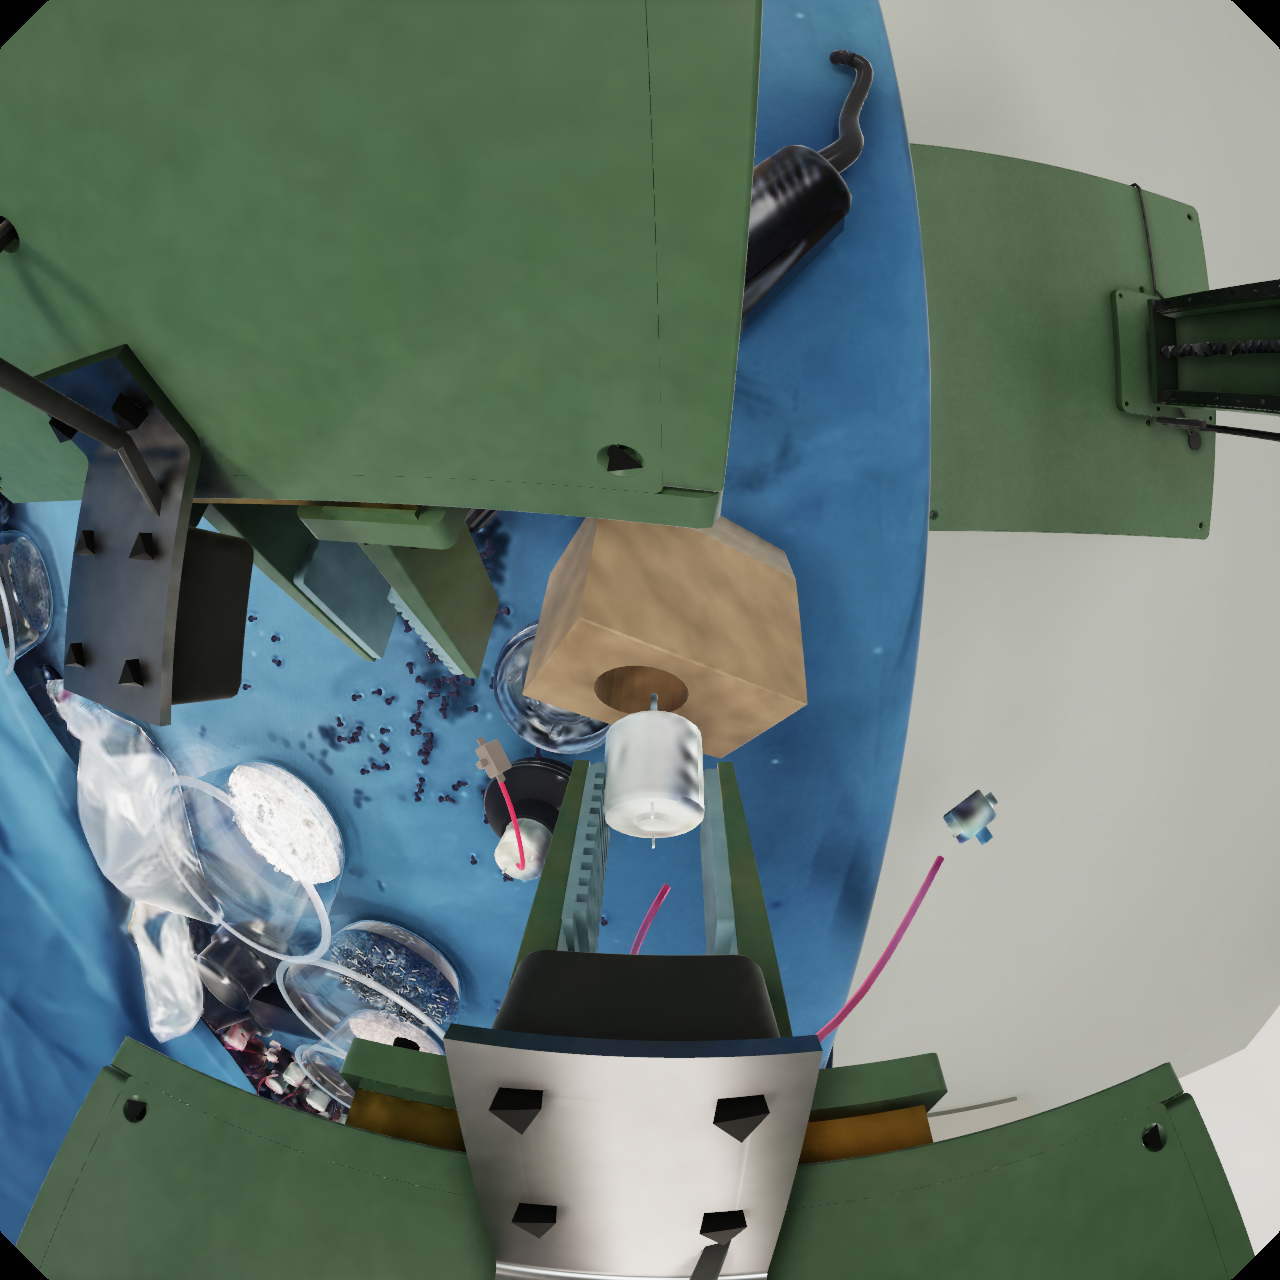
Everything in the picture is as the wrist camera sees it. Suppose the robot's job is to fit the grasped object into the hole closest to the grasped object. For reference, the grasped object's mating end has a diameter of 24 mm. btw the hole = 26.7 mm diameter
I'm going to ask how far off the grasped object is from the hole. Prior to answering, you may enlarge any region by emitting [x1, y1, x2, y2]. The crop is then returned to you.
[420, 600, 860, 1040]
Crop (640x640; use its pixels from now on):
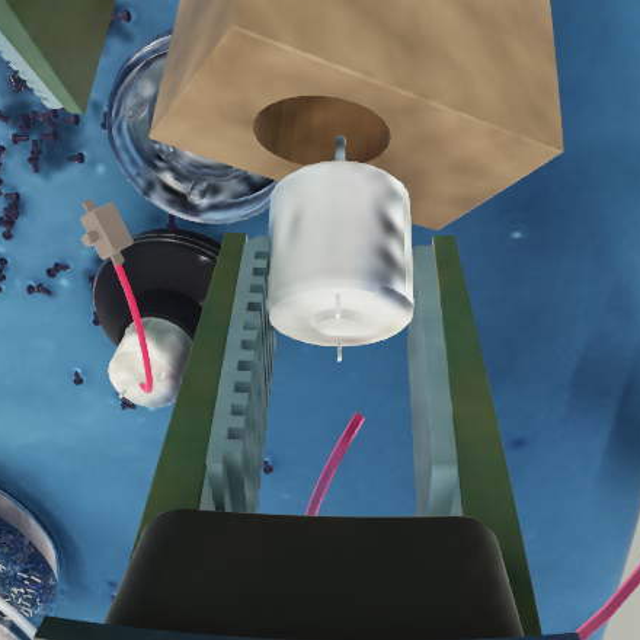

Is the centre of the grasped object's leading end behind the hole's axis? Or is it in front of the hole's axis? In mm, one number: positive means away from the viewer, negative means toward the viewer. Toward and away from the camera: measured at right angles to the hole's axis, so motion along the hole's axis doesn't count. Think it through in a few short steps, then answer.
Leading end at [340, 138], hole at [321, 134]
Gap along the axis ≈ 5.5 mm
Pushed straight in, it lands at [342, 113]
Its miss has a component of 23.0 px toward the viewer
Scale that way ≈ 2.8 px/mm
Offset = 23.0 / 2.8 = 8.2 mm
So: -8.2

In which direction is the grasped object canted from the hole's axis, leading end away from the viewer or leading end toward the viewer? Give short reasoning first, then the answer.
If it were straight, the grasped object would be seen about 59° from end-on
It's seen about 53° from end-on
Its back end leans 59 - 53 = 6° toward the viewer, so its leading end points away from the viewer
So: away

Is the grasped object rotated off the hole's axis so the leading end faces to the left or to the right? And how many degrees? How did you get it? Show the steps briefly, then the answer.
Leading end at [340, 138]
50 mm back along its center line: [337, 401]
If it were straight, that would be at [317, 409]
The difference has a component of 19.0 px to the right
At about 6.54 px/mm, that's 19.0 / 6.54 = 2.9 mm
Its back end leans asin(2.9 / 50) = 3° that way, so its leading end points to the left
So: left, 3°
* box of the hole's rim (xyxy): [252, 95, 390, 168]
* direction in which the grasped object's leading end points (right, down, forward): [0.02, -0.74, 0.67]
